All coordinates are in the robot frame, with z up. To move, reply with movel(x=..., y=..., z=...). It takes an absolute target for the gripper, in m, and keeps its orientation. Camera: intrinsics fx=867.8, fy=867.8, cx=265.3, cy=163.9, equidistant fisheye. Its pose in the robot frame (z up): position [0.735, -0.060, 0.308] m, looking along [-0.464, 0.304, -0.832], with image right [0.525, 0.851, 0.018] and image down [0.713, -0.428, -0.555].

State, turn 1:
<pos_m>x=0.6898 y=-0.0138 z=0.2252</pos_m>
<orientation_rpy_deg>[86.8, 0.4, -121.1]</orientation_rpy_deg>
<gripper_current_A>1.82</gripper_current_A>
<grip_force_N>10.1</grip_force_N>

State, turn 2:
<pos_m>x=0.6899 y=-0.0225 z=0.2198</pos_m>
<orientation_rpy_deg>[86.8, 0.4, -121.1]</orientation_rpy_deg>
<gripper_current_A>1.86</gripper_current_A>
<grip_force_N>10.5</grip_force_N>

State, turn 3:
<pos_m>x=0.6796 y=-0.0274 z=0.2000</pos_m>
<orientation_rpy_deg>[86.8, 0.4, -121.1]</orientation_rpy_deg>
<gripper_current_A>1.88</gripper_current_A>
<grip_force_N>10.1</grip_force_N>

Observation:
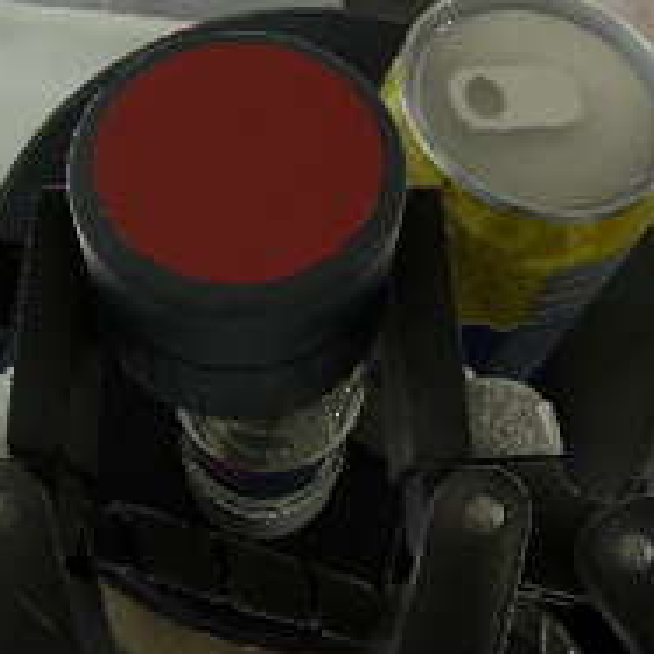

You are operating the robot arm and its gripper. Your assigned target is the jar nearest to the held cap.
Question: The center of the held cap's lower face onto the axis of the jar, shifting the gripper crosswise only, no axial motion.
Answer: movel(x=0.6783, y=-0.0203, z=0.2000)
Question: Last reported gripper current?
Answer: 1.88 A
